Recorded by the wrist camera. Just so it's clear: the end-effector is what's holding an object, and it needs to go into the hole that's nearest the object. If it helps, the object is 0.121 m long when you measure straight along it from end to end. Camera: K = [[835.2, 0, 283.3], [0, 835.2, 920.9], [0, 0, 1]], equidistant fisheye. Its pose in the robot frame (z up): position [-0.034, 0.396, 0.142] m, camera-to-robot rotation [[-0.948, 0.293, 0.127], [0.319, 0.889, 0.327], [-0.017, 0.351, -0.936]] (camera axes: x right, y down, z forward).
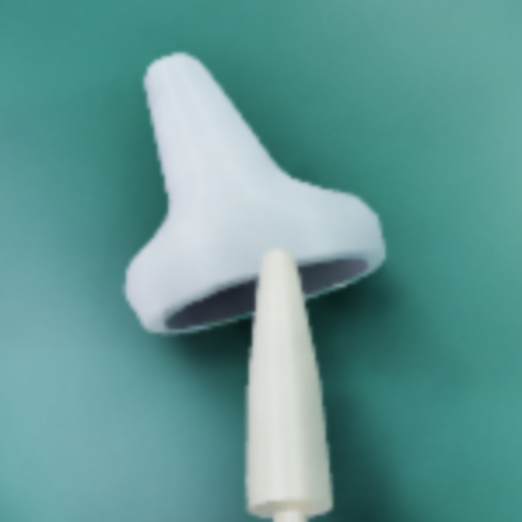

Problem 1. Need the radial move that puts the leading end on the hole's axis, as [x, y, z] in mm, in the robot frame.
[0.6, 0.0, -13.7]
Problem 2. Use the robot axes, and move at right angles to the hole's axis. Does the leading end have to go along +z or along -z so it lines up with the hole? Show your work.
Move right ≈ -2.1 mm, along [-0.99, 0.00, 0.11]
Move to the far side ≈ 13.6 mm, along [-0.11, 0.00, -0.99]
z: -2.1 × 0.11 + 13.6 × -0.99 = -13.7 mm
So: -z
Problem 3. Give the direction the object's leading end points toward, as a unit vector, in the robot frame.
[-0.28, -0.95, -0.12]
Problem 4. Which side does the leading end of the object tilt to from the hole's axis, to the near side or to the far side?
Far side
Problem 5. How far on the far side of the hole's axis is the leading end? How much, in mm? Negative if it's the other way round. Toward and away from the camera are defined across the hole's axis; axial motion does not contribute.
-13.6
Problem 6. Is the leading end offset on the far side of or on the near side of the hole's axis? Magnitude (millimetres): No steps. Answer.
Near side, 13.6 mm
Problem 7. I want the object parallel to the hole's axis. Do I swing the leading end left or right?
Left
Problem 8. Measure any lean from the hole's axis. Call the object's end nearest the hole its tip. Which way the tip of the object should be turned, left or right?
It should be turned to the left.
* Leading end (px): (277, 257)
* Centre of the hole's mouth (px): (267, 292)
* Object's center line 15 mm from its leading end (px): (285, 403)
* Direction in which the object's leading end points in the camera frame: [-0.04, -0.97, -0.23]
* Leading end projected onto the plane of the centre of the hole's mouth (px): (268, 235)
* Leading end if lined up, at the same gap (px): (275, 311)
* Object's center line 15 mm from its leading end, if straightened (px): (334, 402)
